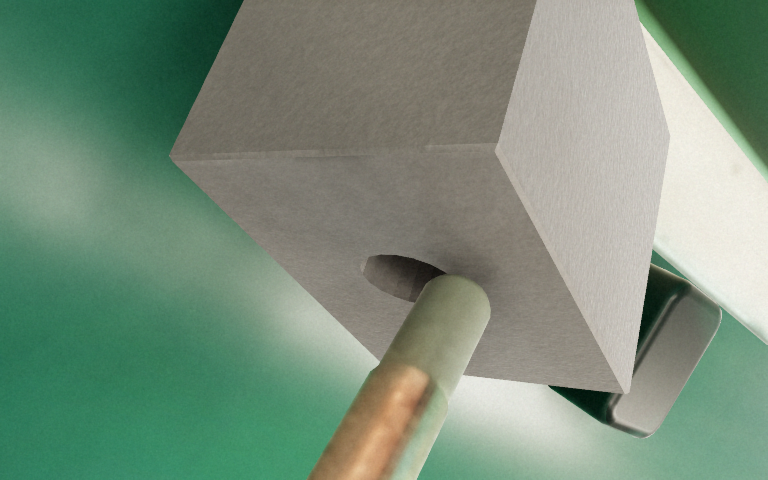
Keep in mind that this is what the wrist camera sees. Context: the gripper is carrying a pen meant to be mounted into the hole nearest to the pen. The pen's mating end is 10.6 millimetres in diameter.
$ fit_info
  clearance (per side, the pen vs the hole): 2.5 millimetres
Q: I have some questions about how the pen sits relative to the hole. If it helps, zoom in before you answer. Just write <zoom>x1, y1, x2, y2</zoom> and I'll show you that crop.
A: <zoom>260, 60, 680, 480</zoom>
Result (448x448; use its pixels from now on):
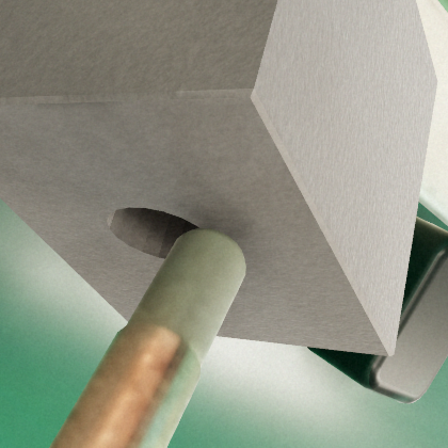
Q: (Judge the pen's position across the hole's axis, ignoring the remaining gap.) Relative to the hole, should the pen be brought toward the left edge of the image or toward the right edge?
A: It should be brought toward the left edge.
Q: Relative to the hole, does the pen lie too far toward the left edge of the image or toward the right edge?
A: It lies too far toward the right edge.
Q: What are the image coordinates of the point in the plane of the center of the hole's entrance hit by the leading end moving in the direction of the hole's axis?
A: (221, 222)
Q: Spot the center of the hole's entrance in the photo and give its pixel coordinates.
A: (160, 235)
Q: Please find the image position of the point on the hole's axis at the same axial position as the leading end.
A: (151, 264)
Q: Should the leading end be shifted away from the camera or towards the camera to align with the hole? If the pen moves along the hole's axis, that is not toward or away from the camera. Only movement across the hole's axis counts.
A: Away
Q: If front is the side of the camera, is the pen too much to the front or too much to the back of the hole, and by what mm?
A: Too much to the front, 9.5 mm.
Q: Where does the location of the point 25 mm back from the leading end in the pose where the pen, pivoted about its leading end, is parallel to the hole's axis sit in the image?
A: (161, 445)
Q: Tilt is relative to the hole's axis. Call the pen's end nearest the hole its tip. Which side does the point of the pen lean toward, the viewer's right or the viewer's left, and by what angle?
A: The viewer's right, 10°
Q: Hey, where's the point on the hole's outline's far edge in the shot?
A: (155, 256)
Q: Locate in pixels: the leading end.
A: (213, 253)
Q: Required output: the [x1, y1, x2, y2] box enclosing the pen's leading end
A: [177, 223, 249, 281]
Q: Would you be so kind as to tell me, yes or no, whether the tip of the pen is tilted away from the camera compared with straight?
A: Yes
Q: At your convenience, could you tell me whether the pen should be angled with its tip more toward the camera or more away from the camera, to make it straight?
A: Toward
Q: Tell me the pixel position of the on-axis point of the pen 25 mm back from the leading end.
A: (132, 404)
